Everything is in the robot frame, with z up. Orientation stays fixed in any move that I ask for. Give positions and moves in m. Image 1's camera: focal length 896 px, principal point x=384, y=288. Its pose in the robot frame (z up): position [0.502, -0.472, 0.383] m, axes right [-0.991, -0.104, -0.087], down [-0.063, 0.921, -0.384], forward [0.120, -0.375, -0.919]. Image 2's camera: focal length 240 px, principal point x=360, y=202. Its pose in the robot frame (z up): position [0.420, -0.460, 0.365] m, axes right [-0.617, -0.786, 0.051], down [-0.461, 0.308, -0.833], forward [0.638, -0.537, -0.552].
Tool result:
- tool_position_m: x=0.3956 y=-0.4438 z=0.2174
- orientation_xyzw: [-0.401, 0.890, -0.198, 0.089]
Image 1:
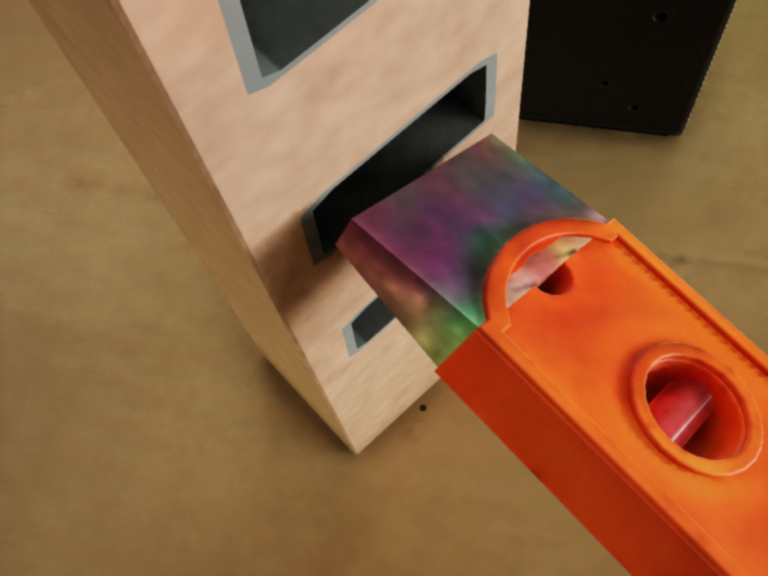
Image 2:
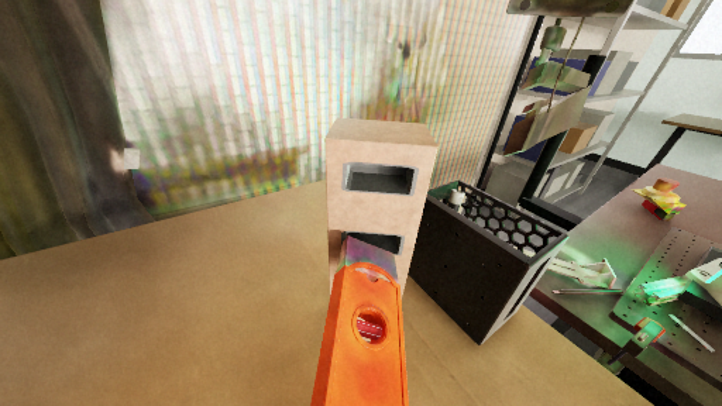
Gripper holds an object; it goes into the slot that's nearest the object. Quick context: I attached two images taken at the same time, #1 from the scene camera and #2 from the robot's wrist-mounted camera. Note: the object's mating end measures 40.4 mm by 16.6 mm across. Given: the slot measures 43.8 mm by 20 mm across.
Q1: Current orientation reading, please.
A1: [-0.401, 0.890, -0.198, 0.089]
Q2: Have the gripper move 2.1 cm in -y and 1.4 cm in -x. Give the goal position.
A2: x=0.3816 y=-0.4648 z=0.2174
